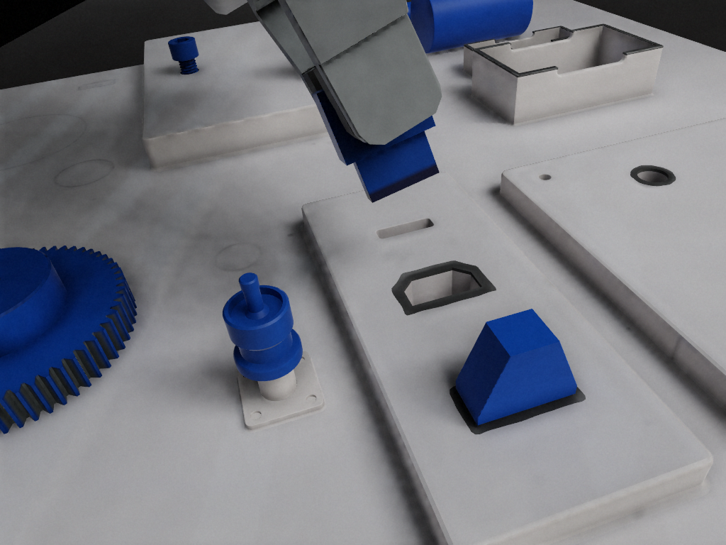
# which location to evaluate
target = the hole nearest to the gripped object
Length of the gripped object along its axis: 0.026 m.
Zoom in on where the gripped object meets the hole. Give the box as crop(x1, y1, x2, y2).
crop(250, 80, 540, 370)
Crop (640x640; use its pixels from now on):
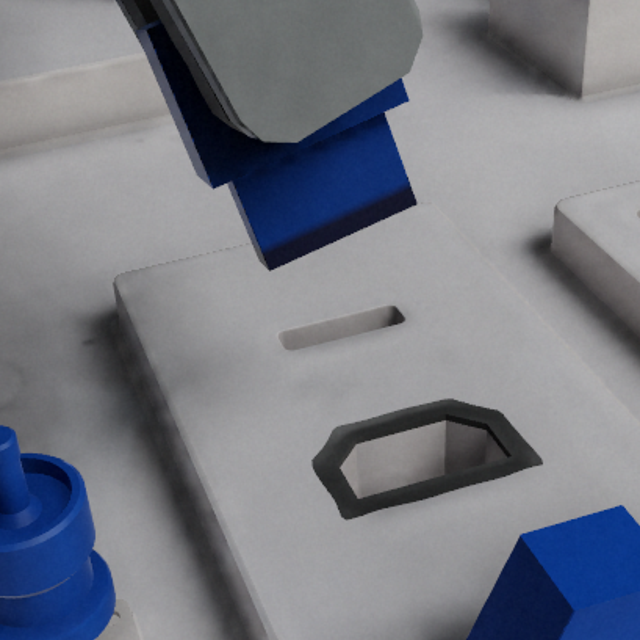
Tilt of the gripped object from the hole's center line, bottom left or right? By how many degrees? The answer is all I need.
Right, 19 degrees
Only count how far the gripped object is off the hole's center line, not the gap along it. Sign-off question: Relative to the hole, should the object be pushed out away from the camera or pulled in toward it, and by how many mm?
In toward the camera, 4 mm
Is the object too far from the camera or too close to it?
Too far from the camera, by 4 mm.
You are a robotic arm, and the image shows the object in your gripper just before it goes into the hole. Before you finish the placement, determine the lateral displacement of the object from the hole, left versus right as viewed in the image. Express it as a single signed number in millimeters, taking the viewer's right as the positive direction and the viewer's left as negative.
-8 mm
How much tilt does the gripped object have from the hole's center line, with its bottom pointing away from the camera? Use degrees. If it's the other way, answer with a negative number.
-15
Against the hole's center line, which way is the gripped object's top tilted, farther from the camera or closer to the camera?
Farther
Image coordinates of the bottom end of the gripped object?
(334, 231)
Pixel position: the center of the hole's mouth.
(419, 450)
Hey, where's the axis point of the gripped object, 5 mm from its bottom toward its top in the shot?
(317, 186)
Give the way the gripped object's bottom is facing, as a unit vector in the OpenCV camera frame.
[0.38, 0.86, 0.34]
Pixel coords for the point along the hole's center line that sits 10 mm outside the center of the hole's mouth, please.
(418, 379)
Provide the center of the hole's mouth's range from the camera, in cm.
14.1 cm
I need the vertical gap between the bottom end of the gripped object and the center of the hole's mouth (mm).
26 mm
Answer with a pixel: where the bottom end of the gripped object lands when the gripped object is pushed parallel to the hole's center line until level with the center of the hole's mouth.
(344, 429)
